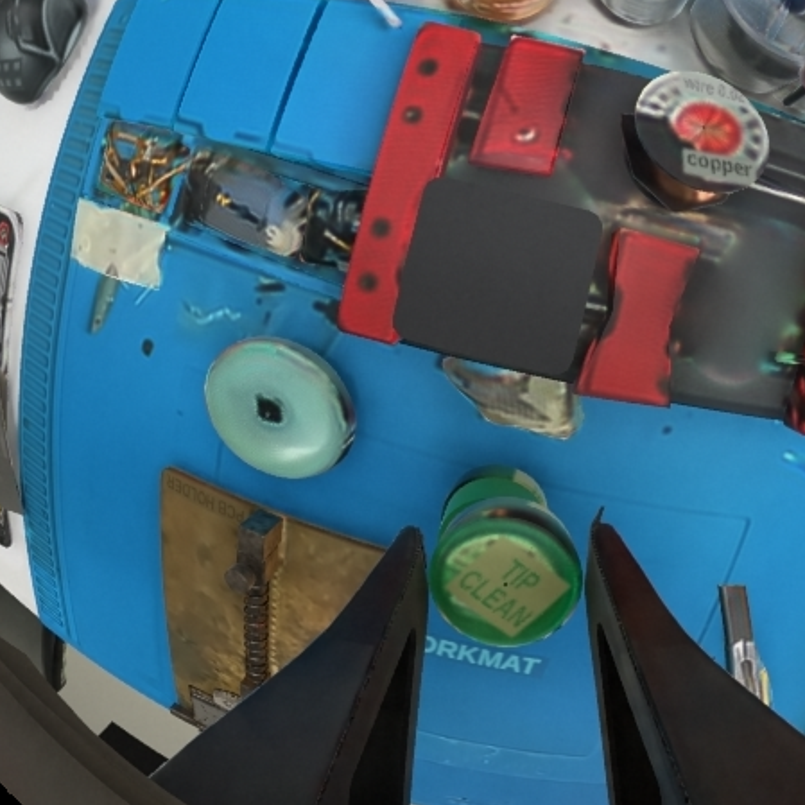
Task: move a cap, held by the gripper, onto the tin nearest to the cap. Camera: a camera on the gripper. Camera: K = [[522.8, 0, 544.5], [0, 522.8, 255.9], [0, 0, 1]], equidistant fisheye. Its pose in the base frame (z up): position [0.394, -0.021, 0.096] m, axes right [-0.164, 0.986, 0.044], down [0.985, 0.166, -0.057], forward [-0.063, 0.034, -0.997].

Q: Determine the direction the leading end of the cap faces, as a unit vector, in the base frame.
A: [0.24, 0.03, -0.97]
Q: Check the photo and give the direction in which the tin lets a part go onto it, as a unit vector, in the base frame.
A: [0.00, 0.00, -1.00]
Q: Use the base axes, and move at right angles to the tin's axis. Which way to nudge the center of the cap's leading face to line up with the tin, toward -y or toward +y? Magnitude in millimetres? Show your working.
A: Move to the right ≈ -3.5 mm, along [-0.07, 1.00, 0.00]
Move further from the camera ≈ 2.2 mm, along [1.00, 0.07, 0.00]
y: -3.5 × 1.0 + 2.2 × 0.07 = -3.3 mm
So: 3.3 mm -y
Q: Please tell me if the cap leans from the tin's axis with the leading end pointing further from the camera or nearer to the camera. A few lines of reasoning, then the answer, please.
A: If it were straight, the cap would be seen about 30° from end-on
It's seen about 16° from end-on
Its back end leans 30 - 16 = 14° nearer to the camera, so its leading end points further from the camera
So: Further
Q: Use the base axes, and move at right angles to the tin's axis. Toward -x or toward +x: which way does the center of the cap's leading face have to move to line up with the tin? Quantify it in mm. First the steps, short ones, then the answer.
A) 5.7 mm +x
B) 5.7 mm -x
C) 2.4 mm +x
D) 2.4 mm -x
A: Move to the right ≈ -3.5 mm, along [-0.07, 1.00, 0.00]
Move further from the camera ≈ 2.2 mm, along [1.00, 0.07, 0.00]
x: -3.5 × -0.07 + 2.2 × 1.0 = 2.4 mm
So: C
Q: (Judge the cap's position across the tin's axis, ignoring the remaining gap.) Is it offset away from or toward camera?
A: Toward
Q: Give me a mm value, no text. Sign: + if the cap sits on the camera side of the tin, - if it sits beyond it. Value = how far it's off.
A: 2.2
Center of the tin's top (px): (492, 546)
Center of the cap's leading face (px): (506, 560)
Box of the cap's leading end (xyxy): [439, 496, 574, 620]
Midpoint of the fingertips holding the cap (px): (506, 545)
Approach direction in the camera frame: [-0.04, 0.06, 1.00]
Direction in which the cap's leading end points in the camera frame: [-0.05, 0.30, 0.95]
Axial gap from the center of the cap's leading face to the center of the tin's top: 10.1 mm
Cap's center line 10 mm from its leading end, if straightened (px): (505, 583)
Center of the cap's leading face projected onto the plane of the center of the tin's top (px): (507, 540)
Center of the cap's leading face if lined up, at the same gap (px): (490, 567)
